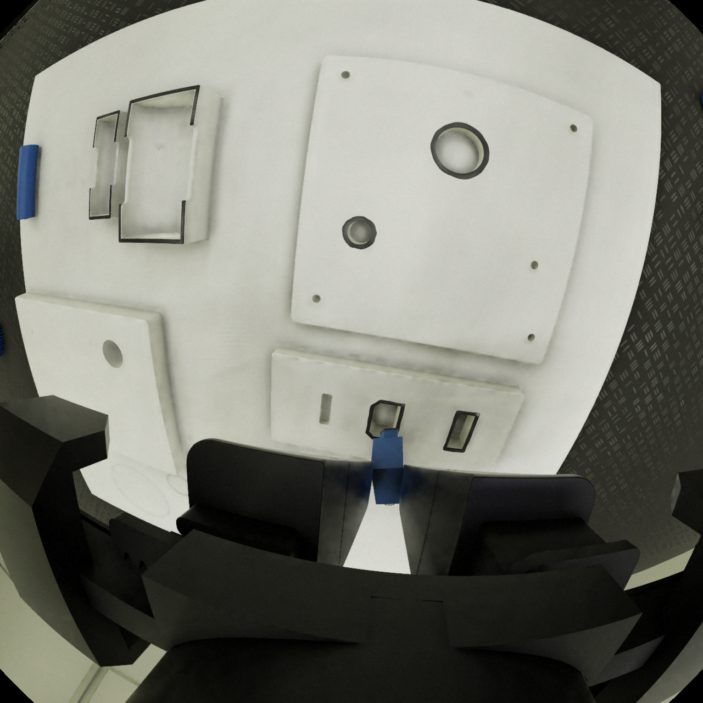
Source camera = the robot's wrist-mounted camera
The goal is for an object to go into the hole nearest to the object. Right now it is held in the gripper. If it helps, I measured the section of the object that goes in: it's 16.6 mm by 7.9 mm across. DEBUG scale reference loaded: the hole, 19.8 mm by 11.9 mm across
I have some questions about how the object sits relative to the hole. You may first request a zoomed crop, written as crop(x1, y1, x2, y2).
crop(330, 370, 480, 520)
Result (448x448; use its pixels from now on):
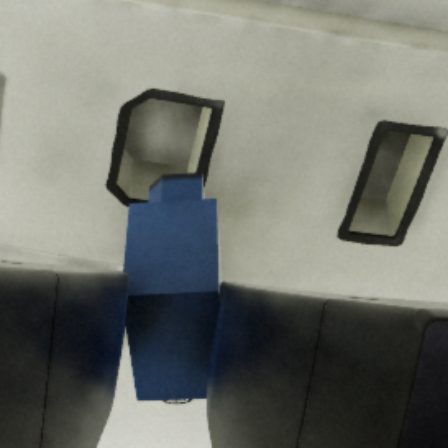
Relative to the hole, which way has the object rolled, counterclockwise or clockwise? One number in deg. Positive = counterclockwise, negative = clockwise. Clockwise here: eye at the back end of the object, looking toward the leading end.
16
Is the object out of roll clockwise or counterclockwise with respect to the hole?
Counterclockwise
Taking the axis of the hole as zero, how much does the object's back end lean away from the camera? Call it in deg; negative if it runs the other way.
1
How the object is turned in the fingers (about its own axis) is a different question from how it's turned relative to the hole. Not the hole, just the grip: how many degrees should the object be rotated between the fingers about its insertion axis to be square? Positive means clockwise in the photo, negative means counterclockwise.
10°
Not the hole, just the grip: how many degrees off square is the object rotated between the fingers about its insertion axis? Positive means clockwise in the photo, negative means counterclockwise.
-10°
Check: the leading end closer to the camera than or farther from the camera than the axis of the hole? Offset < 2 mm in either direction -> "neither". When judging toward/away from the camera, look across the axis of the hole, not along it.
Farther
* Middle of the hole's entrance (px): (161, 154)
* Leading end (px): (179, 217)
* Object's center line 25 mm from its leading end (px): (176, 340)
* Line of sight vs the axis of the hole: 36°
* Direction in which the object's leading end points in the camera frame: [0.11, -0.42, 0.90]
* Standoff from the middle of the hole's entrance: 8.2 mm
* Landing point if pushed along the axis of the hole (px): (180, 184)
